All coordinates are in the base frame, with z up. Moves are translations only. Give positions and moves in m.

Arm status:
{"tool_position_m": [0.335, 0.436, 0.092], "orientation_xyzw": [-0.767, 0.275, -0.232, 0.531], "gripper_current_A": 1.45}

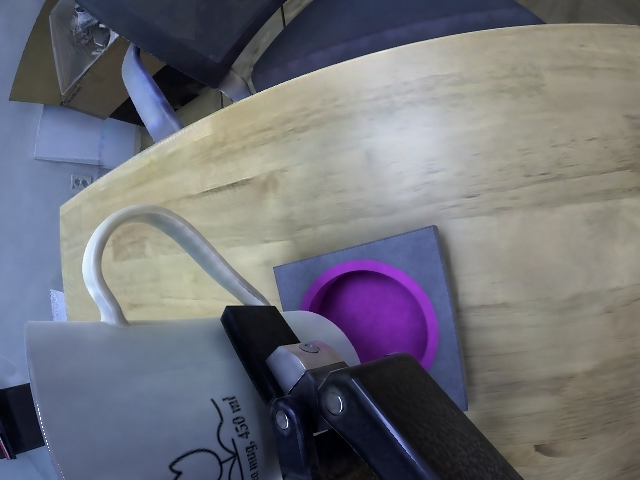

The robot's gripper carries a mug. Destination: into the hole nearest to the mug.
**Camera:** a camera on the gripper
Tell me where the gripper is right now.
[0.335, 0.436, 0.092]
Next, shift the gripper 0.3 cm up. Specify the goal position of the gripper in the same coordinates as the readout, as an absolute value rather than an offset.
[0.335, 0.436, 0.095]
